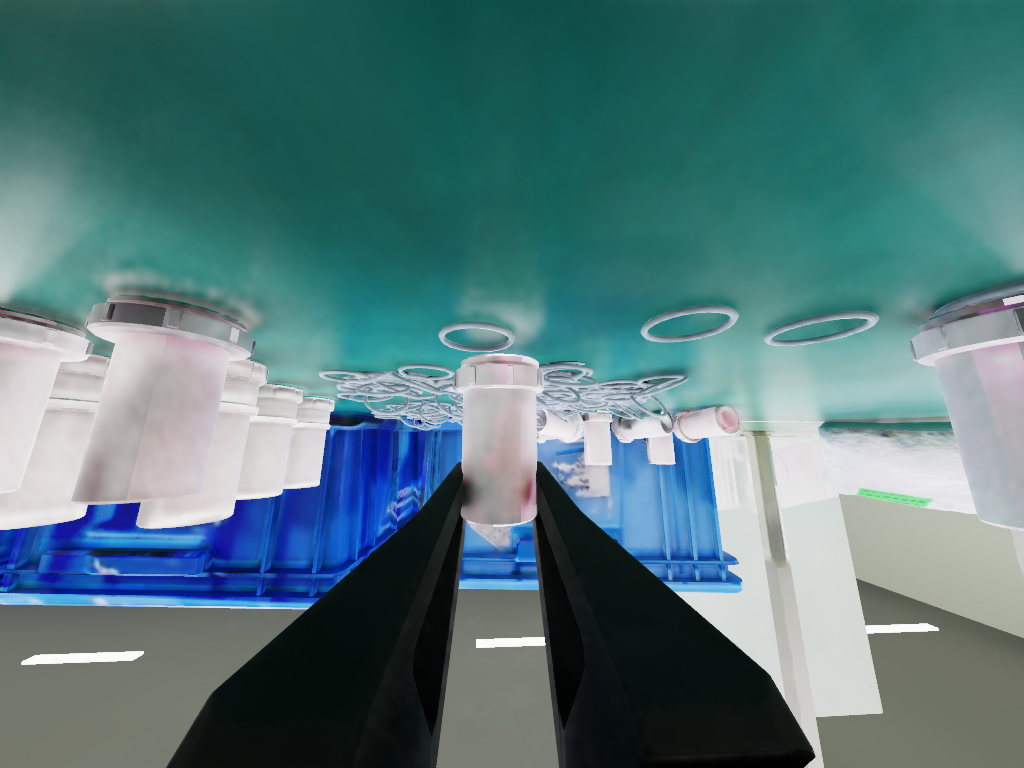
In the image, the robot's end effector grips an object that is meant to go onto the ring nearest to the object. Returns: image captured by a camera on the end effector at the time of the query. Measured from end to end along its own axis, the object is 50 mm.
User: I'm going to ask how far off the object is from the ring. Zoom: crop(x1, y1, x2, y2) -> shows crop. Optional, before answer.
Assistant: crop(280, 280, 560, 560)
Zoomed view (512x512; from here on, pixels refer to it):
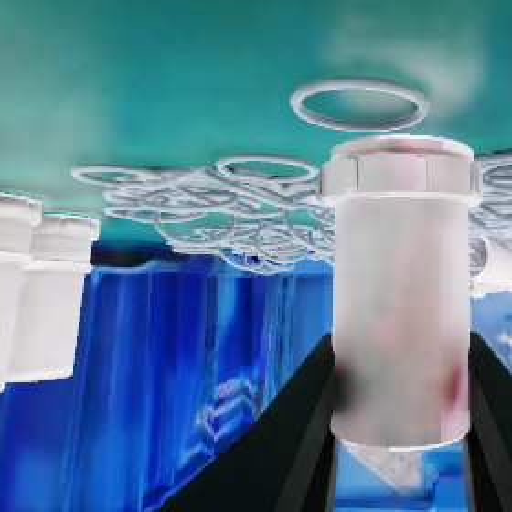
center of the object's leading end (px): [402, 150]
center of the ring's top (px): [360, 111]
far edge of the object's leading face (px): [400, 162]
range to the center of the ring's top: 10.0 cm
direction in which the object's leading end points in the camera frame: [0.00, -0.99, 0.13]
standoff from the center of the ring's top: 5 mm
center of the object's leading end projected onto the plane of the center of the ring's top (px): [402, 127]
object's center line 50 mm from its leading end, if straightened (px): [399, 432]
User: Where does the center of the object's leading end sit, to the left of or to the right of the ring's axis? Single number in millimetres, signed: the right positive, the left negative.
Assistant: 8
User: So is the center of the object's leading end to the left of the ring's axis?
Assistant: no
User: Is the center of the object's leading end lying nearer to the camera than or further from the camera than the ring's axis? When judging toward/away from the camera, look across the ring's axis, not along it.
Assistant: further
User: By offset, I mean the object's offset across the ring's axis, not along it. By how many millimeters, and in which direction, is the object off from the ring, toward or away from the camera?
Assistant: 8 mm away from the camera
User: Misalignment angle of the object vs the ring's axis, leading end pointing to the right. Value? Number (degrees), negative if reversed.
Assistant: 0
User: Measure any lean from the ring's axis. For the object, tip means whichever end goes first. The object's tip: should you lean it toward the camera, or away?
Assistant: away
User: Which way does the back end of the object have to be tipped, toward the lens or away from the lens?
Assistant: Toward the lens
